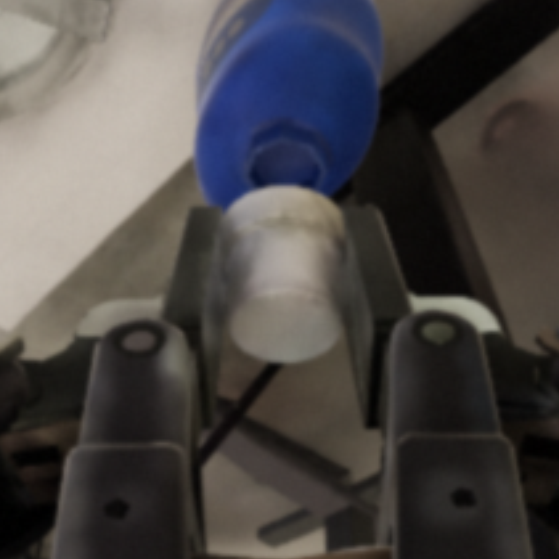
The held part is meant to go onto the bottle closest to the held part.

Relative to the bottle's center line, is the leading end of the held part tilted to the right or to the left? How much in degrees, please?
1° left

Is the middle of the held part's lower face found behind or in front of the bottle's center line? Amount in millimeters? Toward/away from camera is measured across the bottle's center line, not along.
6 mm in front

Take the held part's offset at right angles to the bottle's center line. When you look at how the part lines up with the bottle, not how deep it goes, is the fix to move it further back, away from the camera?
Yes

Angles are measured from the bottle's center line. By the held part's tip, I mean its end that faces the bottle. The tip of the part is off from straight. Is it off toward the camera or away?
toward

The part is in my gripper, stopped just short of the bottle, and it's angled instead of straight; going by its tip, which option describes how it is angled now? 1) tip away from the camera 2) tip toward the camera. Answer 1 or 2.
2

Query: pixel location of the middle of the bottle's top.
(284, 174)

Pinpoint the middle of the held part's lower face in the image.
(283, 235)

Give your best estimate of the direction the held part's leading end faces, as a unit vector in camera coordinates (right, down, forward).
[-0.07, -0.58, 0.81]

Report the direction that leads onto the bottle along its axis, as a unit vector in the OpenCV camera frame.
[-0.06, -0.48, 0.88]

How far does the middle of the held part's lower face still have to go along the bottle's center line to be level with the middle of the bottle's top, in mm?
32 mm

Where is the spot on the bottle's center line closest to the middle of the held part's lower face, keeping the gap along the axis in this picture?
(283, 259)

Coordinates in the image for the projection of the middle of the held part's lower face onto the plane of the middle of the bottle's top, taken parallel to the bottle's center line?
(285, 152)
